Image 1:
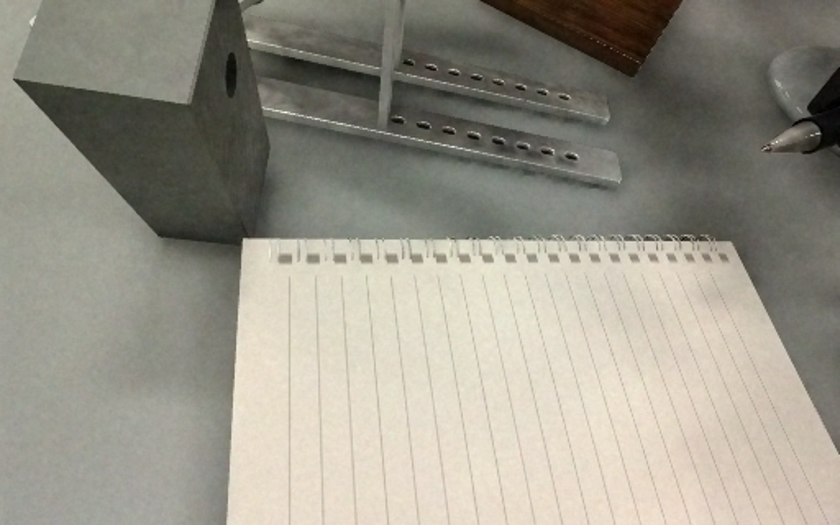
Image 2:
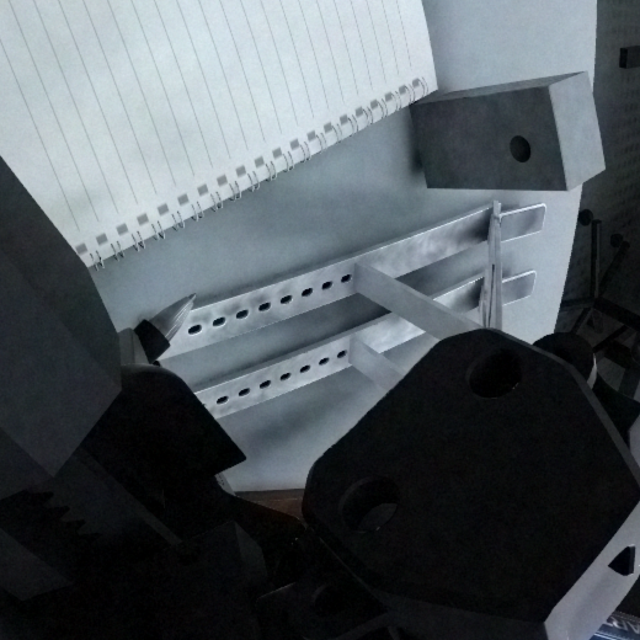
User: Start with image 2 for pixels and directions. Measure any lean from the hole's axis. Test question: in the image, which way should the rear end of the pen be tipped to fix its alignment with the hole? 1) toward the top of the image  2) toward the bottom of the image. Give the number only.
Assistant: 1

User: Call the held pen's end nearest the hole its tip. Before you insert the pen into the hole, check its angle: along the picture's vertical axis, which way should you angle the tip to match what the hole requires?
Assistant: Down

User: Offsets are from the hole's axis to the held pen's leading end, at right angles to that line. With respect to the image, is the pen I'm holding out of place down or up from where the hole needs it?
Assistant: down

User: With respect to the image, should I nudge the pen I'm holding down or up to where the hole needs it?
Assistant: up

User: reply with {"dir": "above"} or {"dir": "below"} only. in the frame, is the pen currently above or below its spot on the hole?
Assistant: {"dir": "below"}
